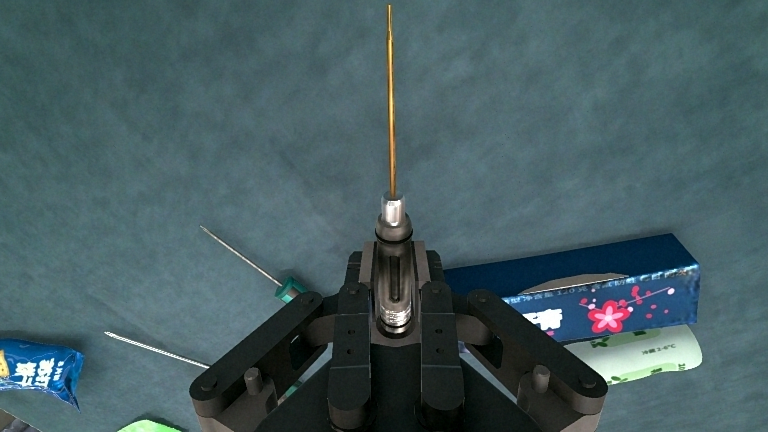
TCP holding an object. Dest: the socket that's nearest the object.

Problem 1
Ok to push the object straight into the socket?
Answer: Not yet. Tilt the object's back end 3° away from the camera, pivoting on its leading end. Then push it straight in.
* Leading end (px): (395, 322)
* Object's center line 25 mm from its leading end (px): (395, 293)
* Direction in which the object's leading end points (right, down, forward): [0.03, 0.80, 0.60]
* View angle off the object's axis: 39°
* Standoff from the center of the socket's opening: 1.1 mm
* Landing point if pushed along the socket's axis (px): (395, 323)
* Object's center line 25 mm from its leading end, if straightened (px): (395, 291)
